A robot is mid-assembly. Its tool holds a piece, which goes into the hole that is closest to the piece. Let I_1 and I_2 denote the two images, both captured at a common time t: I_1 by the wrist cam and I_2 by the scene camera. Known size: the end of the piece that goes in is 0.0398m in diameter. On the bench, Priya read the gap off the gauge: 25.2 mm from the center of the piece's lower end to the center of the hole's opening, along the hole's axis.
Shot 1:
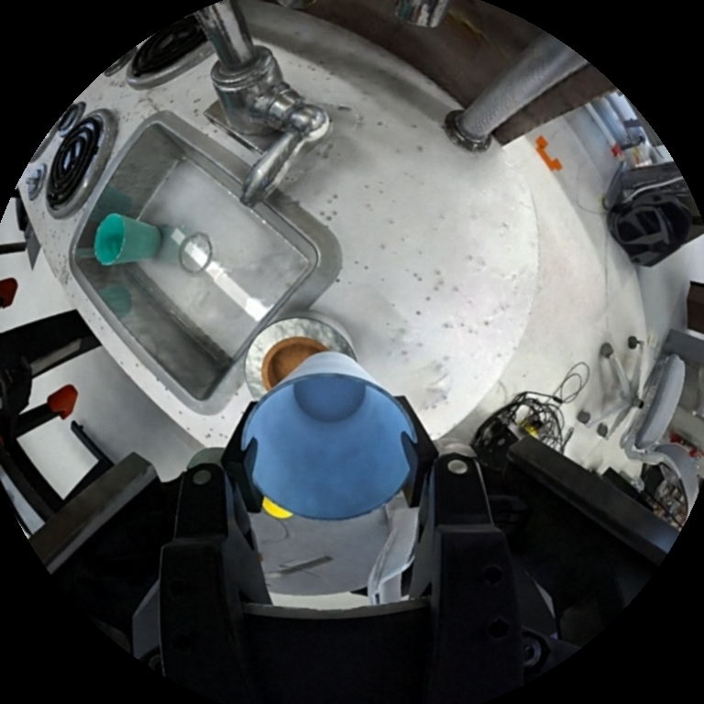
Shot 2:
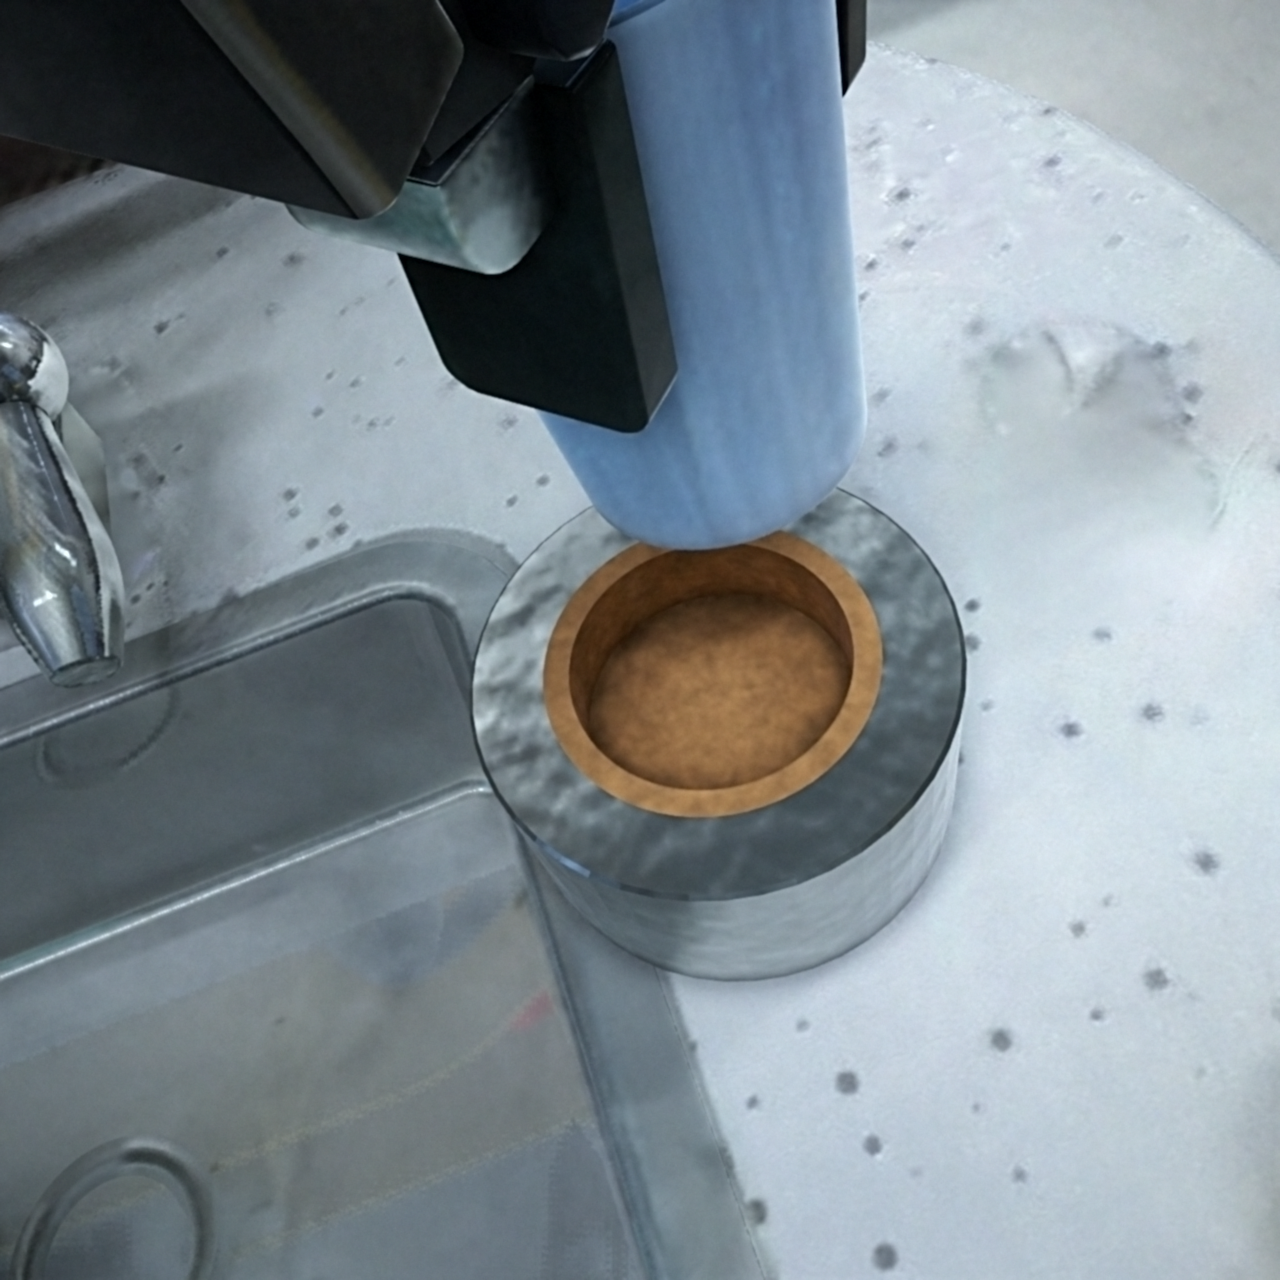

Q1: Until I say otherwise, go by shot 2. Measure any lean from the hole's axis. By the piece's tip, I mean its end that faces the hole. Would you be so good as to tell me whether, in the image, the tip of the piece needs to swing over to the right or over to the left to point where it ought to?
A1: It needs to swing 6° over to the left.
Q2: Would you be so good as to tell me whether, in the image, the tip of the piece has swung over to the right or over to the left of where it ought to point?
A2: It has swung 6° over to the right.
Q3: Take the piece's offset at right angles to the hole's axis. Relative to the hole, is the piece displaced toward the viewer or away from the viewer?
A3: Away from the viewer
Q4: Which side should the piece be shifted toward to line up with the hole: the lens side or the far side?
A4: the lens side
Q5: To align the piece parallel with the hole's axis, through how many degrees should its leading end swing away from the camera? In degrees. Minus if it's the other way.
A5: 5
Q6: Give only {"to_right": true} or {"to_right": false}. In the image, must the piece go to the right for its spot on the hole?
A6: {"to_right": false}
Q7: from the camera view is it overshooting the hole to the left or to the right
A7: to the right
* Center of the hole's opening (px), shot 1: [299, 375]
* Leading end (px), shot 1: [329, 388]
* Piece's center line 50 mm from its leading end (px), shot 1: [329, 432]
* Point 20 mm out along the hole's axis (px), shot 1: [295, 389]
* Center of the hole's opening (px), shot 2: [708, 658]
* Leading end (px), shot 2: [722, 441]
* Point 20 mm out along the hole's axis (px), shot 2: [688, 578]
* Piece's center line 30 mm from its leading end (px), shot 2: [660, 253]
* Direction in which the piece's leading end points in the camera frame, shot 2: [0.29, 0.57, 0.77]
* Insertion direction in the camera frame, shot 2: [0.18, 0.52, 0.83]
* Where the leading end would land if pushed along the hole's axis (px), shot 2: [742, 553]
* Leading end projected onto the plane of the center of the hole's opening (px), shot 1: [330, 370]
